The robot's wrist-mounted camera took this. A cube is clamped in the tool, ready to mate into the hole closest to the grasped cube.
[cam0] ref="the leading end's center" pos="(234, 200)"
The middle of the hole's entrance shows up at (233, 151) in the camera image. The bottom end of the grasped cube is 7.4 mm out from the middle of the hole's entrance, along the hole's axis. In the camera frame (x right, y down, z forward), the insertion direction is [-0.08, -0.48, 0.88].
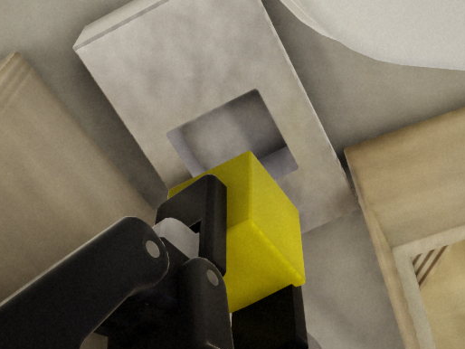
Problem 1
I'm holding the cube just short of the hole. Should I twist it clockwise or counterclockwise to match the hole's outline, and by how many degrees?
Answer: Clockwise, 6 degrees.

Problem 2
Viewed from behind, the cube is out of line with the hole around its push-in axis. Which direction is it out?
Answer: Counterclockwise

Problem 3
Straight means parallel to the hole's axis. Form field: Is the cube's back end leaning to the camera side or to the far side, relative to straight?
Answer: The back end leans 11° to the far side.

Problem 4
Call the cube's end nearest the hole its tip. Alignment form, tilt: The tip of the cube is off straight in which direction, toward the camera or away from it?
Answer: The tip is off straight by 11° toward the camera.

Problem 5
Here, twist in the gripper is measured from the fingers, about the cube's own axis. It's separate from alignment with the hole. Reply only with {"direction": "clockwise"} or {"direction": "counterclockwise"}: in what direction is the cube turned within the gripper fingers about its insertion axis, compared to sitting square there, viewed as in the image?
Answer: {"direction": "clockwise"}

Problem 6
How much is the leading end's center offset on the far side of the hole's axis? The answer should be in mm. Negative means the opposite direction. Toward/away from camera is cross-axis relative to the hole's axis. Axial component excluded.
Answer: 13.4

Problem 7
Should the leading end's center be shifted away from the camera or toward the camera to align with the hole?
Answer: toward
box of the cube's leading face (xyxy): [167, 148, 299, 245]
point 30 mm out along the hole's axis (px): (239, 201)
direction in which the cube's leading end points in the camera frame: [-0.01, -0.64, 0.77]
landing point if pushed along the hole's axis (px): (233, 188)
